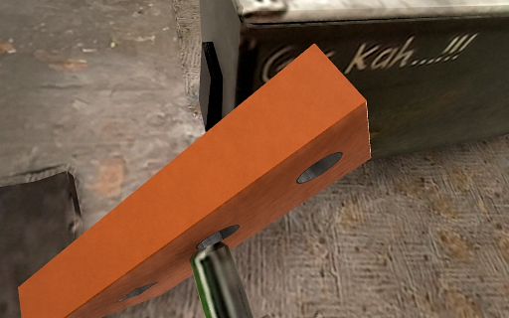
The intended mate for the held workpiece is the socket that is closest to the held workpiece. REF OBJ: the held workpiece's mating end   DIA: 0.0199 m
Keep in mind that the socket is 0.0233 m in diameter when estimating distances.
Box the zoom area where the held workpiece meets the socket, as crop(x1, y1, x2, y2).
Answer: crop(130, 198, 250, 318)
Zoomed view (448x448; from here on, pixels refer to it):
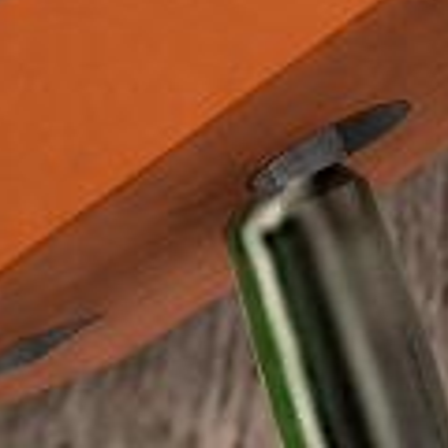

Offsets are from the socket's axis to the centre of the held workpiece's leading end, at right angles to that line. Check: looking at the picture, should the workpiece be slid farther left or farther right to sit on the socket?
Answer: Farther right

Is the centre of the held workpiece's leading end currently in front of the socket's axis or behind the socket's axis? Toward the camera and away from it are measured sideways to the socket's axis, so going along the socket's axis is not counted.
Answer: in front

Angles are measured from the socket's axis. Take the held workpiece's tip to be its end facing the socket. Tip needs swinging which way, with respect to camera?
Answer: Away from the camera.

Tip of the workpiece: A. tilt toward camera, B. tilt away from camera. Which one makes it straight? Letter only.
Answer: B
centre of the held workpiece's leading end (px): (288, 182)
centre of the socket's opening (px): (331, 146)
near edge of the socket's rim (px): (325, 129)
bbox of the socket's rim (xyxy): [252, 104, 405, 188]
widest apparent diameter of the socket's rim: 171 px
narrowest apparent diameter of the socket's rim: 34 px
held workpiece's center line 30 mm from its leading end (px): (367, 418)
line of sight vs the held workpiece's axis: 90 degrees
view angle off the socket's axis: 78 degrees
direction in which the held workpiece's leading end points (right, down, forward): [-0.37, -0.90, 0.24]
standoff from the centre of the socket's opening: 0.0035 m
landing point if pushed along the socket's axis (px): (278, 158)
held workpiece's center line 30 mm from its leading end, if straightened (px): (388, 414)
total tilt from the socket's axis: 12 degrees
